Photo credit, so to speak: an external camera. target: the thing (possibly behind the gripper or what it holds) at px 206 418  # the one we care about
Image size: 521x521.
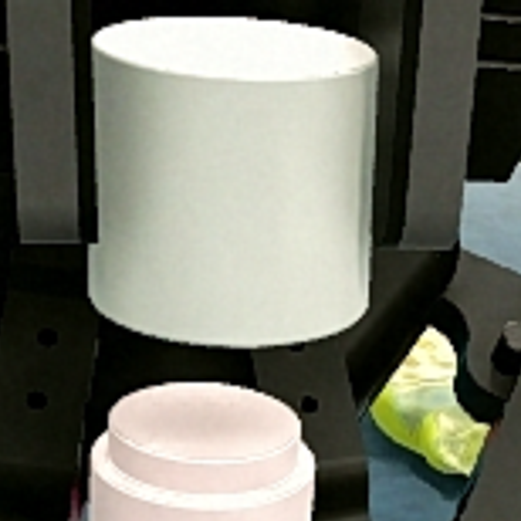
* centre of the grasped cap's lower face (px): (230, 297)
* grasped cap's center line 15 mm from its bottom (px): (233, 142)
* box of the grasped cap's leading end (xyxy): [89, 253, 367, 348]
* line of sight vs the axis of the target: 66°
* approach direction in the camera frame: [-0.10, 0.89, 0.44]
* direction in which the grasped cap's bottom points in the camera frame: [-0.08, 0.90, 0.44]
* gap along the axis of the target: 1.3 cm
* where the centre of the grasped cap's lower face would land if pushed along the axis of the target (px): (224, 423)
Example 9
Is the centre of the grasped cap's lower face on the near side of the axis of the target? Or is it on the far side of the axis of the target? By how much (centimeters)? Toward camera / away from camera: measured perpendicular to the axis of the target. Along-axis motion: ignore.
0.1 cm to the near side
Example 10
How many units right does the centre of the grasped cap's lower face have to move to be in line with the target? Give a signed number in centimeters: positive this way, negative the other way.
-0.2
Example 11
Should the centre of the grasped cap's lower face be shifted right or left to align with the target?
left
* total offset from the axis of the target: 0.2 cm
